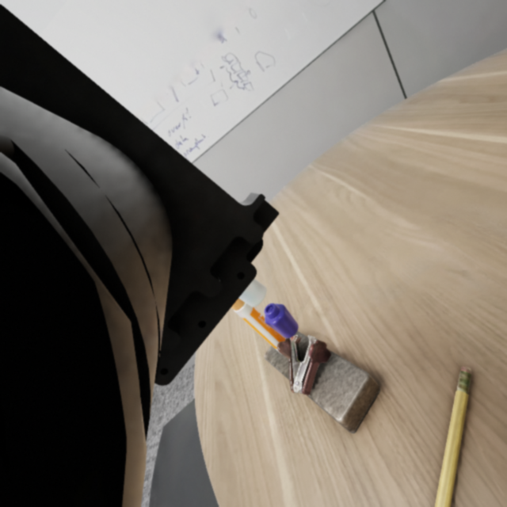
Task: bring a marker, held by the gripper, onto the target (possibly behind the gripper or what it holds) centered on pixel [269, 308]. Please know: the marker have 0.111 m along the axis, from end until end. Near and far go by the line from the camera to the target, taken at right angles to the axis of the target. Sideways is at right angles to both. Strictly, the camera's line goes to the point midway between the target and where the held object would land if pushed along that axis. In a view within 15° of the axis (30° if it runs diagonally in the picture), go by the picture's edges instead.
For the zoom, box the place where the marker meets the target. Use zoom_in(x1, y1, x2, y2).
zoom_in(220, 250, 320, 350)
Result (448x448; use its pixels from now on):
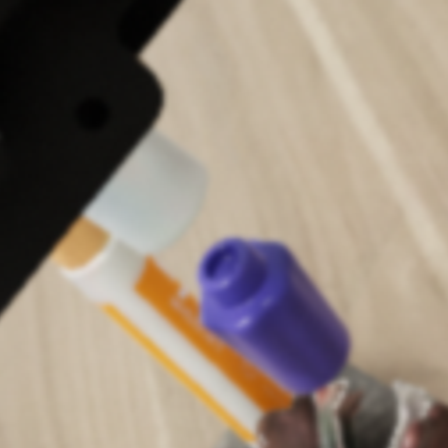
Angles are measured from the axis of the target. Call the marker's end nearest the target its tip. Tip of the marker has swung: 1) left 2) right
2
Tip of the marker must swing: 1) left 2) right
1
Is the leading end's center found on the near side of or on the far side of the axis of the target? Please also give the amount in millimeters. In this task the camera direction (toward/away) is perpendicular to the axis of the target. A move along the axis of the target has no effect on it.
Near side, 2.9 mm
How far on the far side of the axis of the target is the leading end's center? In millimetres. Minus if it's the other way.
-2.9
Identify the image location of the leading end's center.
(171, 206)
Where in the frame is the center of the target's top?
(221, 261)
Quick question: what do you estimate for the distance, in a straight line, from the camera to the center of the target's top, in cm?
20.9 cm
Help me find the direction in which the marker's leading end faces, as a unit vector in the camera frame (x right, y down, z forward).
[0.73, 0.56, 0.40]
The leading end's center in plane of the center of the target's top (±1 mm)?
No
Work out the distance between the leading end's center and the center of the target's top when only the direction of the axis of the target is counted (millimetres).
16.9 mm
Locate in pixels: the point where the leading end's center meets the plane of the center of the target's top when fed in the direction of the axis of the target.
(231, 267)
